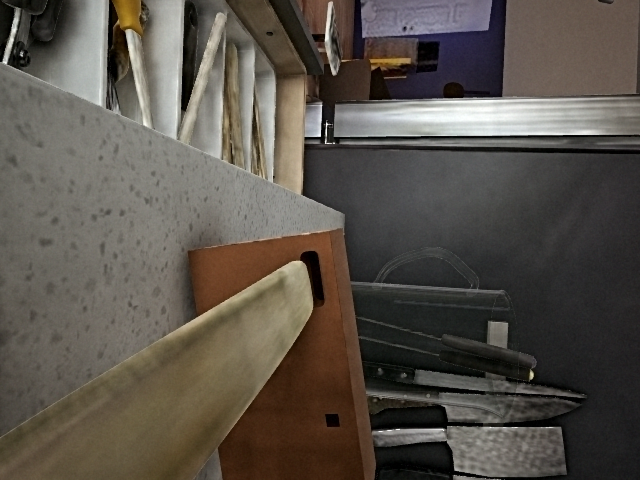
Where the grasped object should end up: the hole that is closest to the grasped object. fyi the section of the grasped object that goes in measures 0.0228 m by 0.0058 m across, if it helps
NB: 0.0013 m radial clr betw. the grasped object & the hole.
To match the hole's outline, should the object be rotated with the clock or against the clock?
with

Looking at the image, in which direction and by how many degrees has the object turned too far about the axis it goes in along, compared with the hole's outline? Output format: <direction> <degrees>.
counterclockwise 2

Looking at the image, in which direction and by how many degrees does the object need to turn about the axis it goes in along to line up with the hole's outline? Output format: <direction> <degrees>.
clockwise 2

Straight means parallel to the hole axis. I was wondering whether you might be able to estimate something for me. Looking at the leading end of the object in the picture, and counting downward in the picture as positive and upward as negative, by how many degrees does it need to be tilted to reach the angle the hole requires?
+3°
